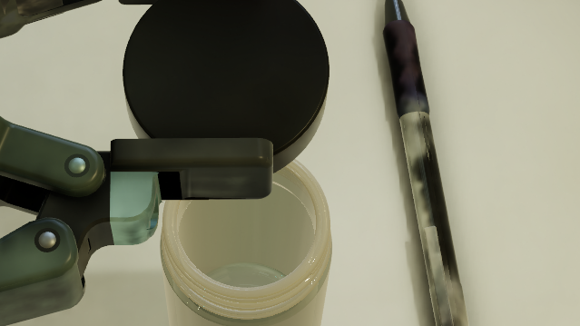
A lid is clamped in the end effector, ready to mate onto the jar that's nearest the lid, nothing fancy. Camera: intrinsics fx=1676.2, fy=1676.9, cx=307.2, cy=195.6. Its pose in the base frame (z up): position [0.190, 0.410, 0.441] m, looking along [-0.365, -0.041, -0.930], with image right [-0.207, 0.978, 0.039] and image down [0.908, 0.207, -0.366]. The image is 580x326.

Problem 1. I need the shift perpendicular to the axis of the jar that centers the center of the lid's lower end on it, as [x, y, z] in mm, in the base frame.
[22.5, 10.3, 0.0]
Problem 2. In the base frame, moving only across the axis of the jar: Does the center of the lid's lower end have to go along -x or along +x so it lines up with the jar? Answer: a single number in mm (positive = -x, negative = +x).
-22.5
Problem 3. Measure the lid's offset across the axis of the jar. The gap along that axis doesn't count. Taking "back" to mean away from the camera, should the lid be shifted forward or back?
forward
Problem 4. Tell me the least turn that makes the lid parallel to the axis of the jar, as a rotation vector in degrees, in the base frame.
[0, -1, 0]
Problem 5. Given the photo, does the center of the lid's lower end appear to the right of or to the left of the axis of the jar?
Left
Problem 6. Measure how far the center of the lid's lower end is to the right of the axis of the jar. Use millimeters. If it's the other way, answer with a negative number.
-5.0
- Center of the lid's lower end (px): (226, 90)
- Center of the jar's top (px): (246, 219)
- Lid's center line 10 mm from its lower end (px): (226, 73)
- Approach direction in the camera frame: [-0.04, 0.37, 0.93]
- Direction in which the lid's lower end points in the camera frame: [-0.04, 0.35, 0.93]
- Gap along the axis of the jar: 27.4 mm
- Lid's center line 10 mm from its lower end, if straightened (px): (226, 72)
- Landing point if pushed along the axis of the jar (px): (227, 133)
